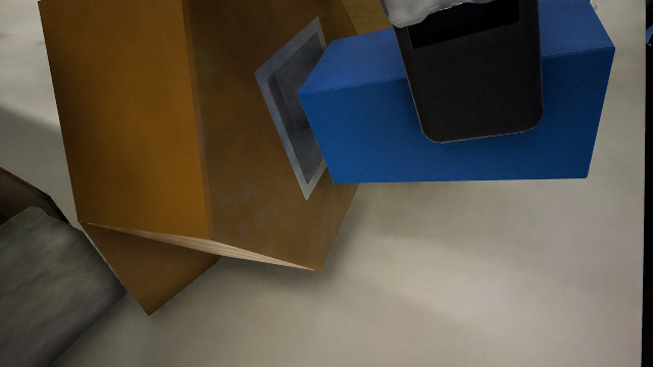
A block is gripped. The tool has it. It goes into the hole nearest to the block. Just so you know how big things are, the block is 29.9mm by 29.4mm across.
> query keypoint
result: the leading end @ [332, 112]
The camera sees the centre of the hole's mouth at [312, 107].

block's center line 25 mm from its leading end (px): [420, 101]
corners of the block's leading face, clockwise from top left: [331, 39], [357, 124], [333, 184], [295, 93]
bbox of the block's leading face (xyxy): [295, 39, 357, 184]
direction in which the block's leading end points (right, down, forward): [-0.91, 0.02, 0.42]
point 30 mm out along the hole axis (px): [419, 99]
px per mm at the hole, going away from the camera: 1.7
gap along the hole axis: 4.4 mm
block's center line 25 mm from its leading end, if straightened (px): [420, 106]
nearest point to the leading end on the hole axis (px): [326, 106]
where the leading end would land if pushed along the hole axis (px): [319, 112]
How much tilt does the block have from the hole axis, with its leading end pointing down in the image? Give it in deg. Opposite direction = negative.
+3
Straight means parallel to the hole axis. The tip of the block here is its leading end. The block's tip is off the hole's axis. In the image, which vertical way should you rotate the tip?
Up
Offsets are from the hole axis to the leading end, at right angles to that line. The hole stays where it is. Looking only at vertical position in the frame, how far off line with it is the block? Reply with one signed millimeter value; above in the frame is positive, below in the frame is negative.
-1.7 mm
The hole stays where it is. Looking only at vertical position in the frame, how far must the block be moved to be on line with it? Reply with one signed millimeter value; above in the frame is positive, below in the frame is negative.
+1.7 mm
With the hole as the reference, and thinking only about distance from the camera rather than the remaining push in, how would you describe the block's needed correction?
Closer to the camera
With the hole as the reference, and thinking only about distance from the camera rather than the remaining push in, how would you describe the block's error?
Further from the camera than the target
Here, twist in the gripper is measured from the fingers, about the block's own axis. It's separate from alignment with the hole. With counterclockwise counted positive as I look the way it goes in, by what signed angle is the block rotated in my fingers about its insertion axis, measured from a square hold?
3°
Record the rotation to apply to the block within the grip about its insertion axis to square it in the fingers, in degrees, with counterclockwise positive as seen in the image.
-3°
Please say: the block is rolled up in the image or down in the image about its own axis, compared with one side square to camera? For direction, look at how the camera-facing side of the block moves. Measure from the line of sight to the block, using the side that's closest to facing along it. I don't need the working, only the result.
down
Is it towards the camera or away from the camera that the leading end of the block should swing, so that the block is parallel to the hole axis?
away
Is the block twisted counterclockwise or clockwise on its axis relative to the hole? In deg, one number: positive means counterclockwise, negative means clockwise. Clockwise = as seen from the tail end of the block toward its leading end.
+4
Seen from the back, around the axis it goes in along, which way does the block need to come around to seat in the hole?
Clockwise
